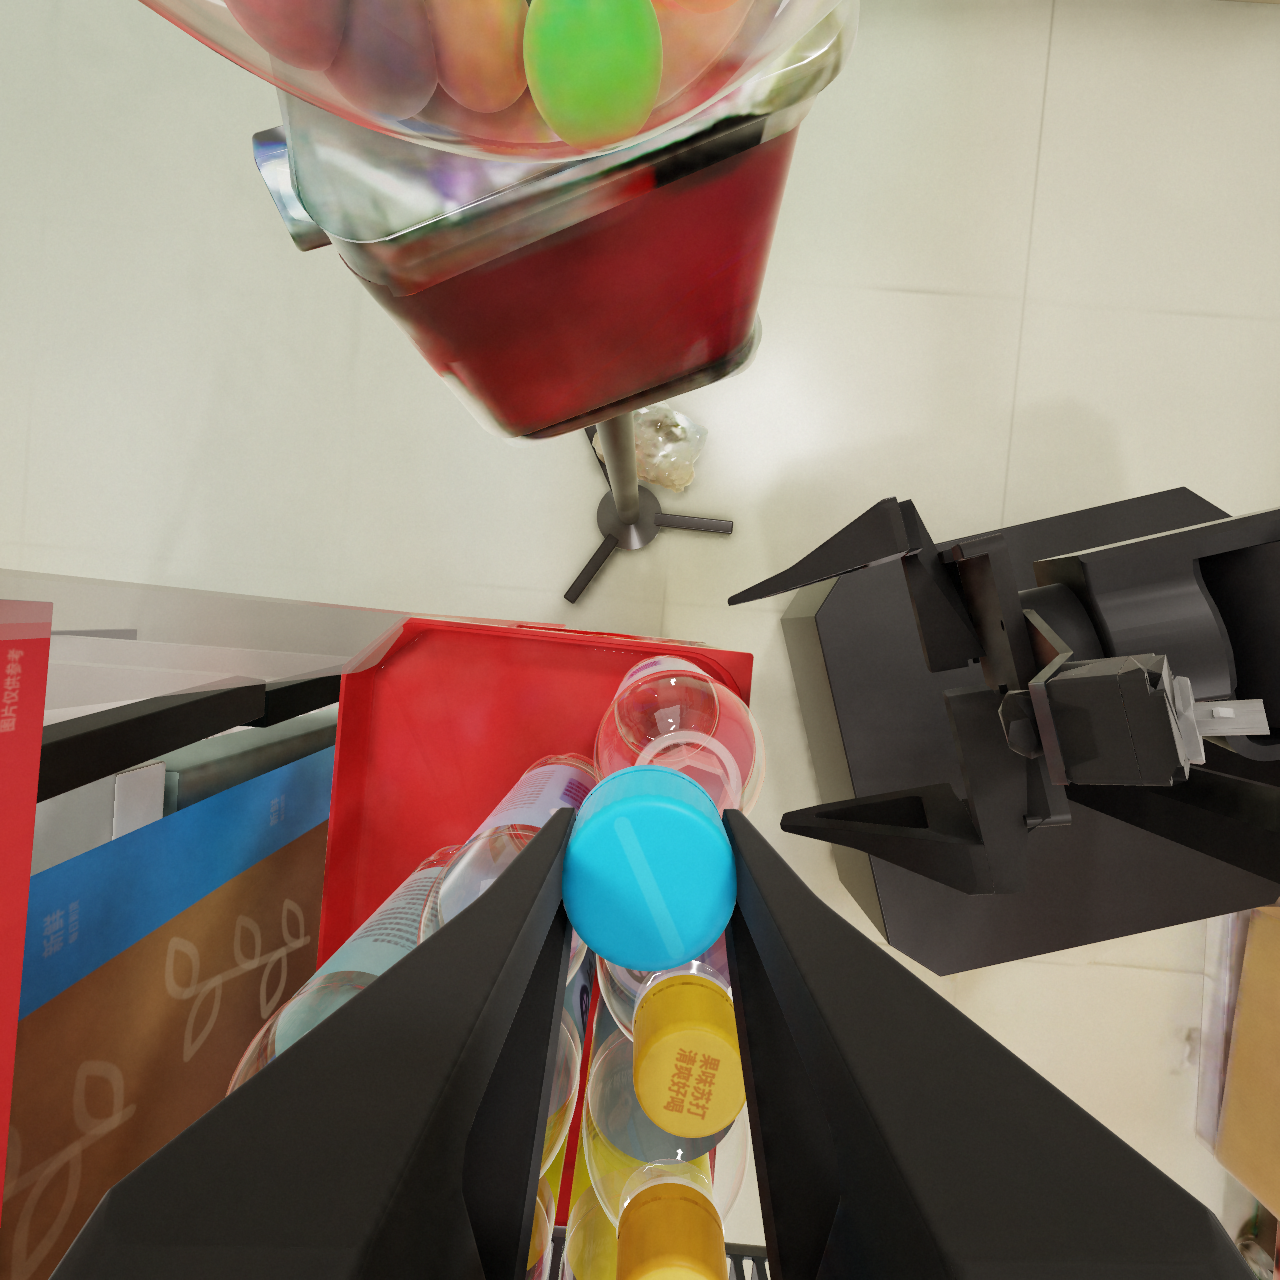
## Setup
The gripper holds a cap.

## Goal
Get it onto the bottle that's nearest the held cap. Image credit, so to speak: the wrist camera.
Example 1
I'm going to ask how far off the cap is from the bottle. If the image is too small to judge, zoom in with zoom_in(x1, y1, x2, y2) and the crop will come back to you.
zoom_in(480, 700, 790, 1010)
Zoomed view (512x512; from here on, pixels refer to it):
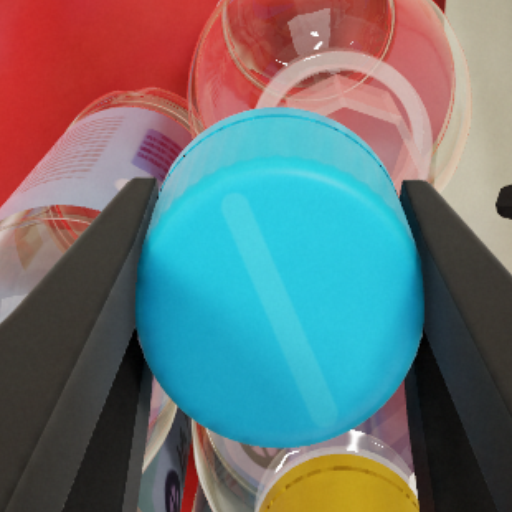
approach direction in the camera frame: [0.01, -0.02, 1.00]
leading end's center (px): (277, 231)
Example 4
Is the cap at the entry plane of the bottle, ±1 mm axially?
no
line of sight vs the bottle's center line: 18 degrees
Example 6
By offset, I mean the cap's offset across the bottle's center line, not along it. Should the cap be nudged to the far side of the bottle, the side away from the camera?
Yes
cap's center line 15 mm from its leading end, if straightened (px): (278, 285)
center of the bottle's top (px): (348, 176)
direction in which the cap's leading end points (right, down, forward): [0.01, -0.02, 1.00]
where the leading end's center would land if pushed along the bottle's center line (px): (277, 154)
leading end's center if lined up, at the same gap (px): (369, 259)
